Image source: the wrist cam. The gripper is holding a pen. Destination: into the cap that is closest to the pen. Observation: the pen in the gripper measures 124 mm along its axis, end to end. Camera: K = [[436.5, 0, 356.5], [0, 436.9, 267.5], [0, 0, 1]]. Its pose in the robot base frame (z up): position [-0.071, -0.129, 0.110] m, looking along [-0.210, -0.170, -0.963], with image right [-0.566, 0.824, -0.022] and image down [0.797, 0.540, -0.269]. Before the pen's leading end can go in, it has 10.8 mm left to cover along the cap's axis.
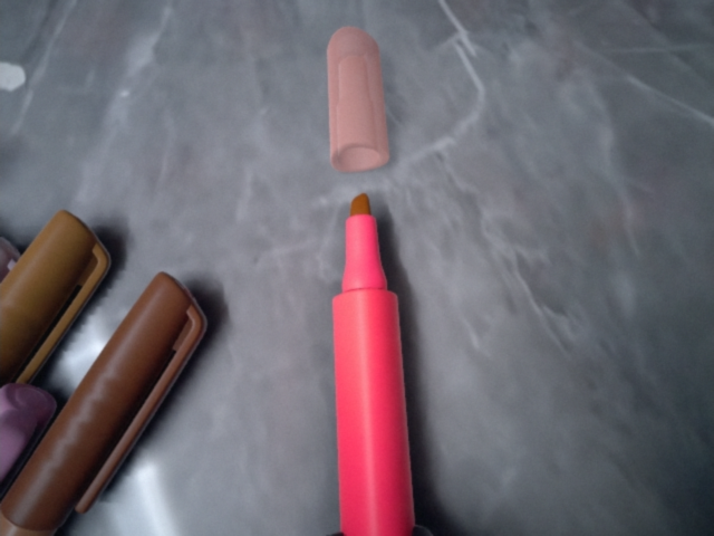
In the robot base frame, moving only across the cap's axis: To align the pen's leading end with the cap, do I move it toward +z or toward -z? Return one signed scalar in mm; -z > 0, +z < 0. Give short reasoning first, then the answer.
Move to the right ≈ -0.1 mm, along [-0.61, 0.79, 0.01]
Move further from the camera ≈ 2.1 mm, along [-0.01, 0.01, -1.00]
z: -0.1 × 0.01 + 2.1 × -1.0 = -2.1 mm
So: 2.1
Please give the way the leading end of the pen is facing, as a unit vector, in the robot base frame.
[-0.79, -0.61, 0.00]
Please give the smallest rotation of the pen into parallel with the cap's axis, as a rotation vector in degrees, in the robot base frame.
[0, 0, 0]
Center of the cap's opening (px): (358, 158)
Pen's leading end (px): (361, 193)
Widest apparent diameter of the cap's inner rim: 40 px
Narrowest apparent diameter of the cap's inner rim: 20 px
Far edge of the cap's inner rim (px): (359, 168)
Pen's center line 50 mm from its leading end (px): (373, 400)
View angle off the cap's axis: 61°
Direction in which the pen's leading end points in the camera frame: [-0.05, -0.96, 0.27]
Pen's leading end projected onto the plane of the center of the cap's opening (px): (358, 154)
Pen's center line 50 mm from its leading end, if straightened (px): (374, 400)
